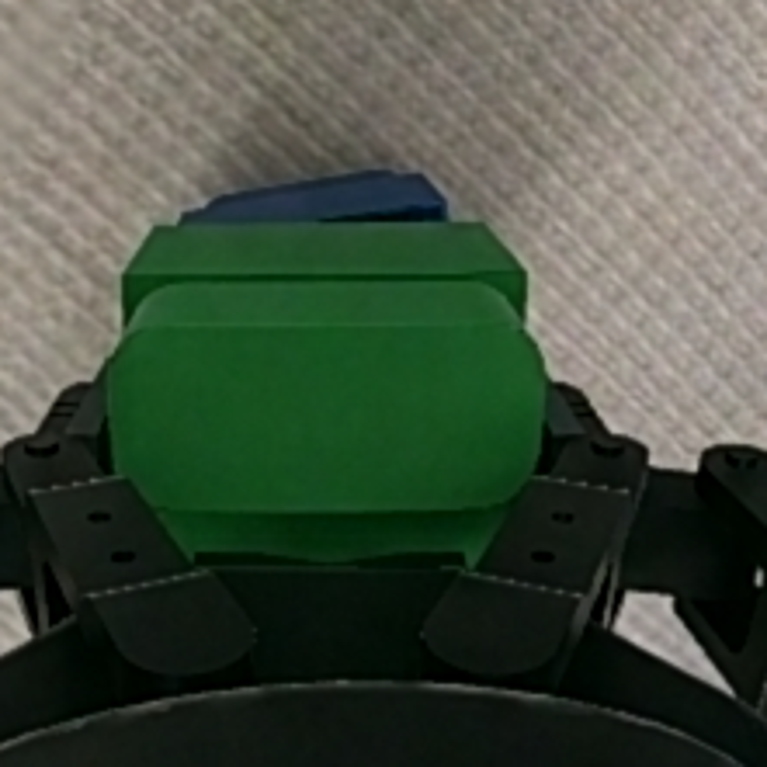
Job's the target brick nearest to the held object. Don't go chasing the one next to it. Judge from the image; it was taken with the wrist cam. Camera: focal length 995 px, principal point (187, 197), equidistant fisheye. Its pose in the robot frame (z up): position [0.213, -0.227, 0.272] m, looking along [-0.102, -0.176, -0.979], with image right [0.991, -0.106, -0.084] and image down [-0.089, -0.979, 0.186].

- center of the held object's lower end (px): (319, 379)
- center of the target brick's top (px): (327, 353)
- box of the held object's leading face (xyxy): [152, 220, 485, 517]
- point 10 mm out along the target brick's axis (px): (329, 369)
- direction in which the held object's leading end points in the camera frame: [0.11, -0.19, 0.98]
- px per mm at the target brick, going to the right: 4.4
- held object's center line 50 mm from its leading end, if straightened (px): (332, 500)
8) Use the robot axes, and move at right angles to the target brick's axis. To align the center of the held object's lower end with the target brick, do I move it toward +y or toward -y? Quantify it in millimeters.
-y, 6.3 mm
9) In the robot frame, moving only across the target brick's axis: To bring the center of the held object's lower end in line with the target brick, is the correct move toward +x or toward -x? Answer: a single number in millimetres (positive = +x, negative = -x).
2.8
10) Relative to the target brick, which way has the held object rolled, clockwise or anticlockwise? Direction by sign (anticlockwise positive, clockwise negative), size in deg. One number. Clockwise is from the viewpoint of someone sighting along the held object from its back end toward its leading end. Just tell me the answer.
-8.7
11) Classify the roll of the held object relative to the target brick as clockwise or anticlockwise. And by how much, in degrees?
clockwise, 8.7°
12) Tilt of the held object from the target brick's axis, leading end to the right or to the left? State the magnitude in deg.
right, 1.3°
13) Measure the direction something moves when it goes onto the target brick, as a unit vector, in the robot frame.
[0.00, 0.00, -1.00]
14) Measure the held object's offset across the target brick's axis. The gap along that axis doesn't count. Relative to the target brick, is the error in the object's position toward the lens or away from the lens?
Toward the lens
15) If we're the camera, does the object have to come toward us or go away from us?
away from us
